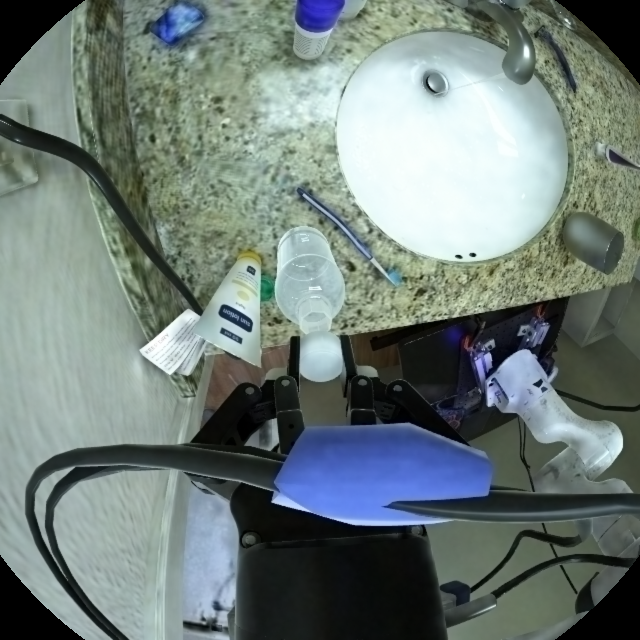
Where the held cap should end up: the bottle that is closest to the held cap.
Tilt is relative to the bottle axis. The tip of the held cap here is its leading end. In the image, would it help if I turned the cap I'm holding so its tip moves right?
No

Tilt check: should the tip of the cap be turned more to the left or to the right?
left

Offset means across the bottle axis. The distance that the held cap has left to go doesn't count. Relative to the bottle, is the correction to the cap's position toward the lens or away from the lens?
Toward the lens

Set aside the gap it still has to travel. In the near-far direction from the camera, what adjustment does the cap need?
Move it nearer the camera.

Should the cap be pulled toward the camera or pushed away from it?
pulled
